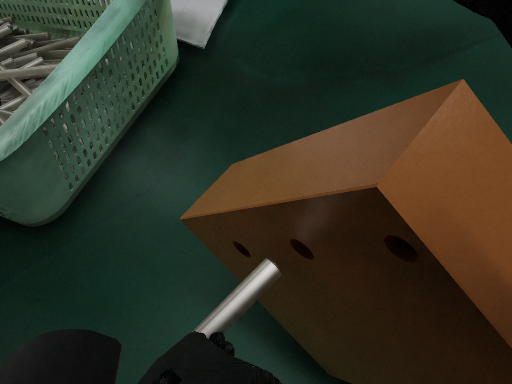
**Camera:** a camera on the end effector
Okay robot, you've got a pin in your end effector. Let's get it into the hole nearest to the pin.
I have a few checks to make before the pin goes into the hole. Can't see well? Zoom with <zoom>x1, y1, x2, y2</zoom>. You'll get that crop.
<zoom>210, 230, 350, 370</zoom>
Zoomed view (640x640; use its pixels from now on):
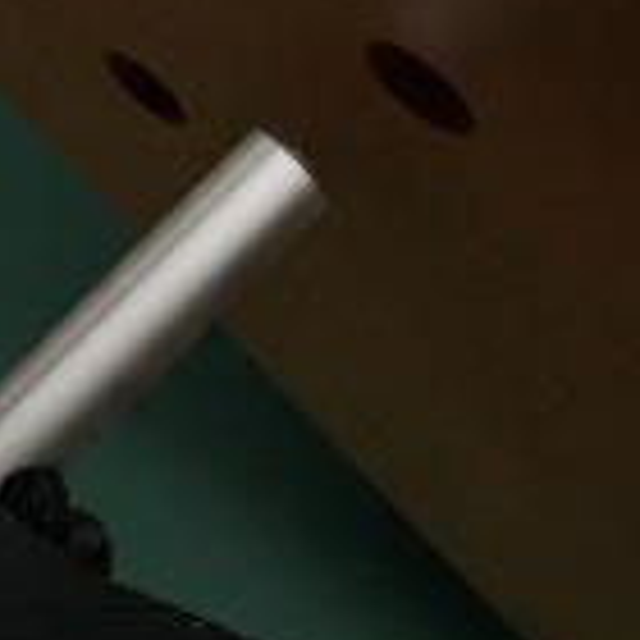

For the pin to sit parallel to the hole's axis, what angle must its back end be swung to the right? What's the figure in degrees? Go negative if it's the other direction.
5

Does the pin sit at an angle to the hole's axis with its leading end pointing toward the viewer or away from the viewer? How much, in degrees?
10° toward

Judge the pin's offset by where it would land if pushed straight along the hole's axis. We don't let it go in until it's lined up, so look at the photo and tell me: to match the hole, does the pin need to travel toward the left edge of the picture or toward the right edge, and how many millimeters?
Toward the right edge, 3 mm

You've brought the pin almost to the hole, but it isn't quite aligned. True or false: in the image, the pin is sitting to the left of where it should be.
True

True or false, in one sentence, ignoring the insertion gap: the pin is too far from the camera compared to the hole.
True, it is too far from the camera.
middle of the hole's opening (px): (419, 88)
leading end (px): (298, 159)
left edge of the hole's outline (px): (365, 43)
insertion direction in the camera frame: [0.63, -0.68, 0.36]
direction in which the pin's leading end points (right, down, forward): [0.71, -0.68, 0.19]
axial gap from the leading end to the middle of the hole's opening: 7 mm
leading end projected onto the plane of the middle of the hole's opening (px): (369, 76)
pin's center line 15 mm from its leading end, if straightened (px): (134, 354)
